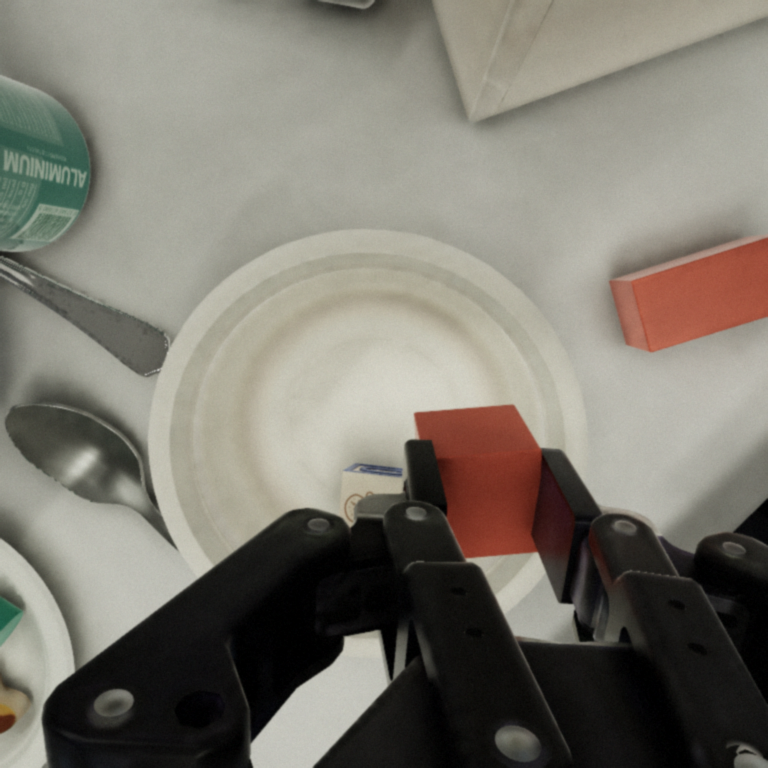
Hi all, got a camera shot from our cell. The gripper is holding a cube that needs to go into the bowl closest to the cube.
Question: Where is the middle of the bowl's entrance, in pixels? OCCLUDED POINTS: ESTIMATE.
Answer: (365, 454)
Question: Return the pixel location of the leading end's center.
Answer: (465, 454)
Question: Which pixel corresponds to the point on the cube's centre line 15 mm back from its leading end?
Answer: (474, 479)
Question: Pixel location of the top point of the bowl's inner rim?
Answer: (364, 253)
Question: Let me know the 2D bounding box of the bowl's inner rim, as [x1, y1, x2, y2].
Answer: [170, 253, 564, 637]
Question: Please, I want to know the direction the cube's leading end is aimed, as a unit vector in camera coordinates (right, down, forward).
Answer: [-0.05, -0.35, 0.93]
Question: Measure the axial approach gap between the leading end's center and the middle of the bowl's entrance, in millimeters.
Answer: 38
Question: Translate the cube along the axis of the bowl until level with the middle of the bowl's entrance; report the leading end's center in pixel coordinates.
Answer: (456, 425)
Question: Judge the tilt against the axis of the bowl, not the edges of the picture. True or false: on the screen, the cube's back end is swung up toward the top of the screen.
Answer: False
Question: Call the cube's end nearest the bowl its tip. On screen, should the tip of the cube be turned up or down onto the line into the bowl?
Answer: down
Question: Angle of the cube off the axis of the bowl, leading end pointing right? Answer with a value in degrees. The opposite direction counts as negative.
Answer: -5
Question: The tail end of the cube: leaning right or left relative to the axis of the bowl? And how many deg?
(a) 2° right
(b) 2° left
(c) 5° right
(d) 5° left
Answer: c
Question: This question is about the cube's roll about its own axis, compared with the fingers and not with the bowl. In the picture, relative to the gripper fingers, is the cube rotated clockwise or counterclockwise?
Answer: It's rotated counterclockwise.
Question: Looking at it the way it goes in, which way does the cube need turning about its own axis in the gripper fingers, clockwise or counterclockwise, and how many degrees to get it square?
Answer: 8° clockwise
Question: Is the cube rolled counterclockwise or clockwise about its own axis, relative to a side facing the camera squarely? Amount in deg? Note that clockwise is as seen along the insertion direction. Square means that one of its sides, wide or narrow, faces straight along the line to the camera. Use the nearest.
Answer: 16° clockwise
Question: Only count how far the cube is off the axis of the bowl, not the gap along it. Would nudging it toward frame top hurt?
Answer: Yes
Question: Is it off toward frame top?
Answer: Yes
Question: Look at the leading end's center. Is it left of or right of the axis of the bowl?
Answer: Right
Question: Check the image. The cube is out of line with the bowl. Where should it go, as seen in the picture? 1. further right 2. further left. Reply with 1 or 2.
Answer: 2
